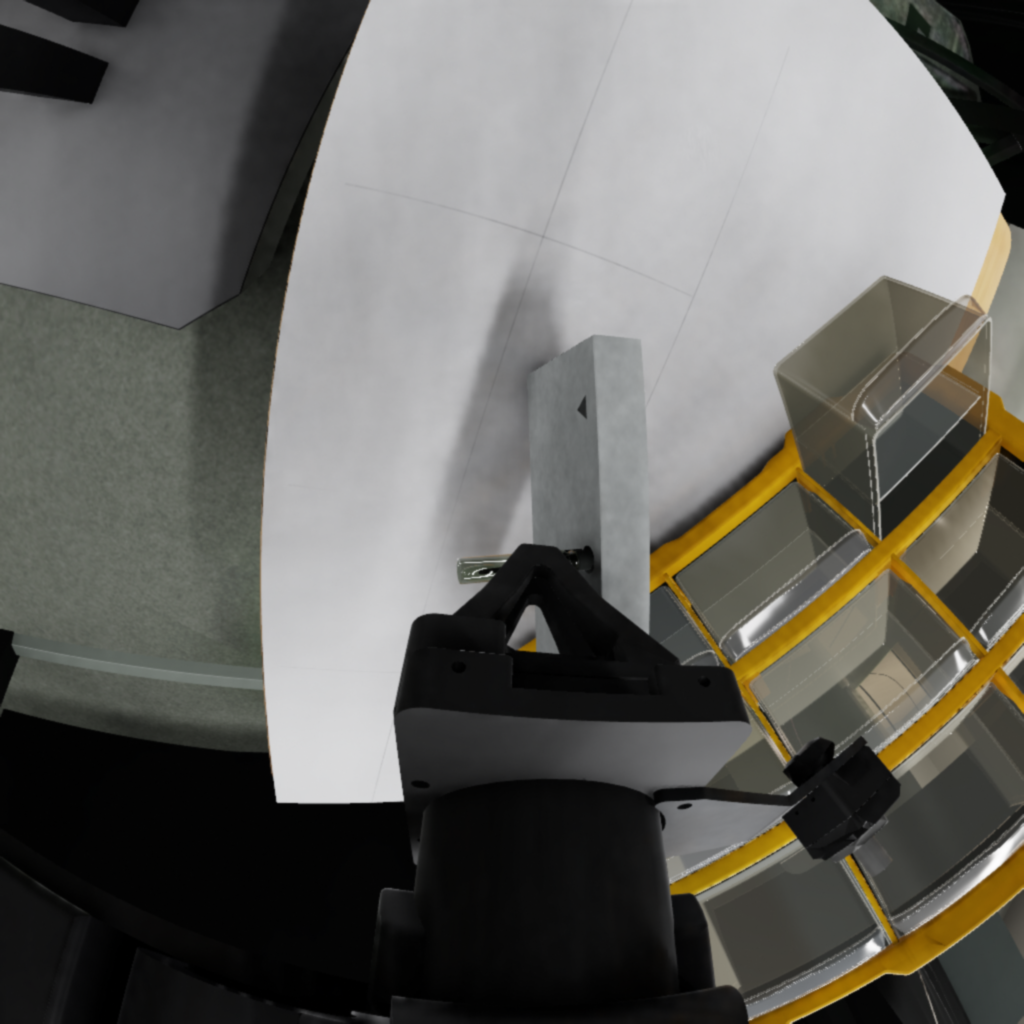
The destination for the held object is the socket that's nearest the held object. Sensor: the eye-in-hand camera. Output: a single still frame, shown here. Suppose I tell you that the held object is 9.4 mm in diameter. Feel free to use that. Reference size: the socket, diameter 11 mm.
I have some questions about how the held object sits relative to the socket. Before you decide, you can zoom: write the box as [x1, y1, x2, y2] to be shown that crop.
[540, 510, 640, 610]
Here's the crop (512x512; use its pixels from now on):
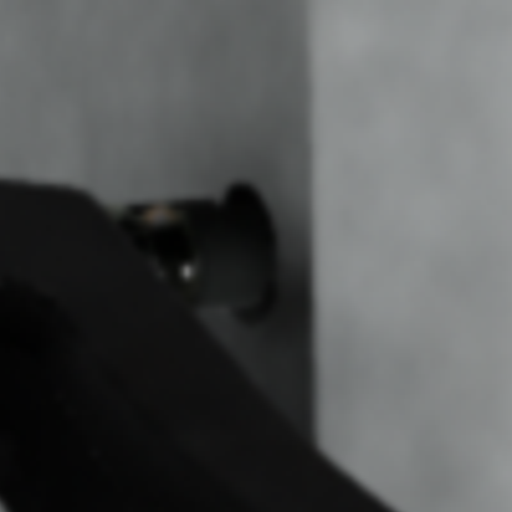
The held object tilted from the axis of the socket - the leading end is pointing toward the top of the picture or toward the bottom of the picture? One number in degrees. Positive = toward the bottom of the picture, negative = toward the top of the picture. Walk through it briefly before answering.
Leading end at (252, 253)
10 mm back along its center line: (129, 265)
If it were straight, that would be at (130, 265)
The difference has a component of 0.1 px toward the bottom of the picture
At about 13.62 px/mm, that's 0.1 / 13.62 = 0.0 mm
Its tail end leans asin(0.0 / 10) = 0° that way
=> 0
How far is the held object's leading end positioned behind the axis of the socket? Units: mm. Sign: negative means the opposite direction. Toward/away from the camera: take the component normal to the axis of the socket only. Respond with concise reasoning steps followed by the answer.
Leading end at (252, 253), socket at (245, 254)
Gap along the axis ≈ 0.6 mm
Pushed straight in, it lands at (259, 253)
Its miss has a component of 13.9 px toward the viewer
Scale that way ≈ 5.71 px/mm
Offset = 13.9 / 5.71 = 2.4 mm
=> -2.4
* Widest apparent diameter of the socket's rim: 145 px
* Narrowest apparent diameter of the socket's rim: 62 px
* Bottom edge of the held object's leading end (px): (257, 306)
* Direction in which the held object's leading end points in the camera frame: [0.96, -0.06, 0.27]
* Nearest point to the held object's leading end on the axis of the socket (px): (239, 254)
